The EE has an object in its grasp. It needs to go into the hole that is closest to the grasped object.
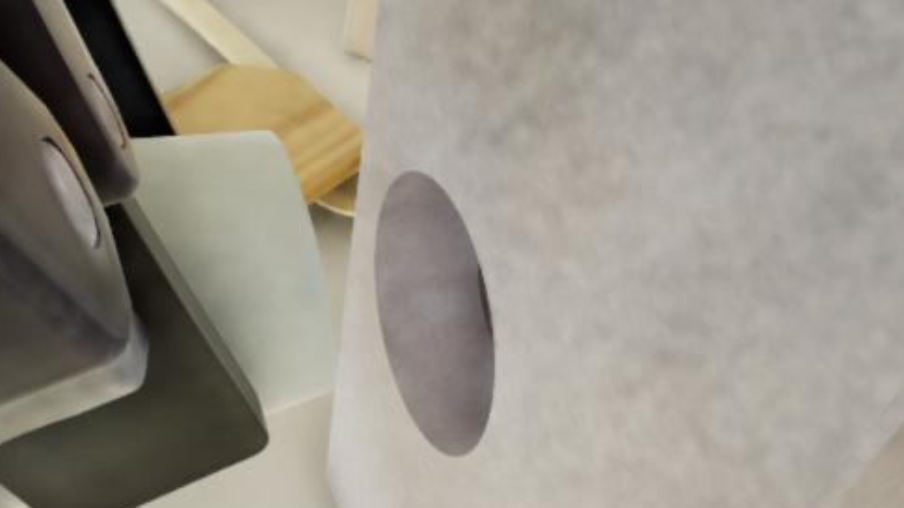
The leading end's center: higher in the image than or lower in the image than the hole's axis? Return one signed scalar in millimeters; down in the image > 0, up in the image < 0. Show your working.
Leading end at (298, 262), hole at (425, 314)
Gap along the axis ≈ 15.2 mm
Pushed straight in, it lands at (400, 249)
Its miss has a component of 68.5 px up in the image
Scale that way ≈ 6.75 px/mm
Offset = 68.5 / 6.75 = 10.1 mm
Answer: -10.1
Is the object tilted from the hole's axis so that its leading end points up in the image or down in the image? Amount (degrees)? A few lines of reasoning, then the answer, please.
Leading end at (298, 262)
10 mm back along its center line: (224, 279)
If it were straight, that would be at (223, 272)
The difference has a component of 6.0 px down in the image
At about 7.42 px/mm, that's 6.0 / 7.42 = 0.8 mm
Its back end leans asin(0.8 / 10) = 5° that way, so its leading end points up in the image
Answer: up, 5°
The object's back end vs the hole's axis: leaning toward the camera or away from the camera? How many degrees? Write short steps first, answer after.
Leading end at (298, 262)
10 mm back along its center line: (224, 279)
If it were straight, that would be at (223, 272)
The difference has a component of 1.1 px away from the camera
At about 1.19 px/mm, that's 1.1 / 1.19 = 0.9 mm
Its back end leans asin(0.9 / 10) = 5° that way, so its leading end points toward the camera
Answer: away, 5°
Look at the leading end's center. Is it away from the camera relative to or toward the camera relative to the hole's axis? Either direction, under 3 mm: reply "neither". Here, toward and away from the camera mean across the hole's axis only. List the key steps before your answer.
Leading end at (298, 262), hole at (425, 314)
Gap along the axis ≈ 15.2 mm
Pushed straight in, it lands at (400, 249)
Its miss has a component of 14.7 px away from the camera
Scale that way ≈ 2.49 px/mm
Offset = 14.7 / 2.49 = 5.9 mm
Answer: away
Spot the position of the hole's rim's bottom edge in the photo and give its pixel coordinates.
(447, 455)
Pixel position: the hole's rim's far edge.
(378, 317)
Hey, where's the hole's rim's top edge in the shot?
(403, 173)
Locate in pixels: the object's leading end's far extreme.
(282, 269)
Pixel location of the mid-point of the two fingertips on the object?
(149, 325)
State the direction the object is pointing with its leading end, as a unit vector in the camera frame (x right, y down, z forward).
[0.88, -0.23, 0.43]
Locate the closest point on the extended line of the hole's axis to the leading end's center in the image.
(321, 333)
